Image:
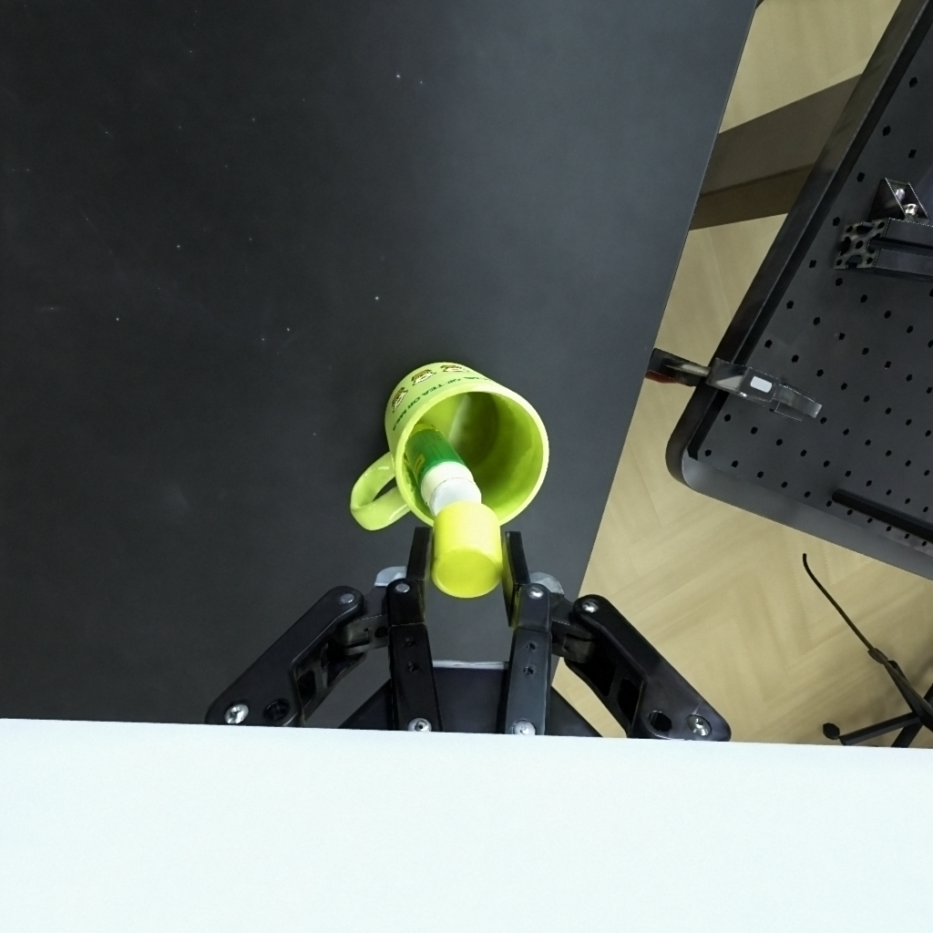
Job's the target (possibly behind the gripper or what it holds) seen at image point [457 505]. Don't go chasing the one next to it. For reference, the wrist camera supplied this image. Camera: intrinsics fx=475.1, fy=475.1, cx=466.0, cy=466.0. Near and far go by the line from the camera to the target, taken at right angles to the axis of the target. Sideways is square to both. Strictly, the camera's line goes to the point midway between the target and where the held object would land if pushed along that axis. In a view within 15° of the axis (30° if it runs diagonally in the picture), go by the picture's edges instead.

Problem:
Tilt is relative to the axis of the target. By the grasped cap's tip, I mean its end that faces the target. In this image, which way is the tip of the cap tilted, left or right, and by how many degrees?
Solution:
Right, 17 degrees

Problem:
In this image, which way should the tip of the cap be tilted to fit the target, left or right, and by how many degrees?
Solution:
Left, 17 degrees

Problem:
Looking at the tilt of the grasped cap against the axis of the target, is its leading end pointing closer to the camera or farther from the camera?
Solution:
Closer

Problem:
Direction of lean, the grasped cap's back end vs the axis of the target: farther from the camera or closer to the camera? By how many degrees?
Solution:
Farther, 7°

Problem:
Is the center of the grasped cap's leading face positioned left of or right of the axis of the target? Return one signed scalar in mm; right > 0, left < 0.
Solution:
-1.0
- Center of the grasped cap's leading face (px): [466, 527]
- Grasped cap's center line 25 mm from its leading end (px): [466, 566]
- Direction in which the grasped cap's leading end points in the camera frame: [-0.01, -0.55, 0.84]
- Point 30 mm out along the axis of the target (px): [472, 533]
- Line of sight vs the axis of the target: 27°
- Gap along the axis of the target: 20.1 mm
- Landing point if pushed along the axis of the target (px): [457, 509]
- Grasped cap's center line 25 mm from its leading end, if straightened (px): [480, 554]
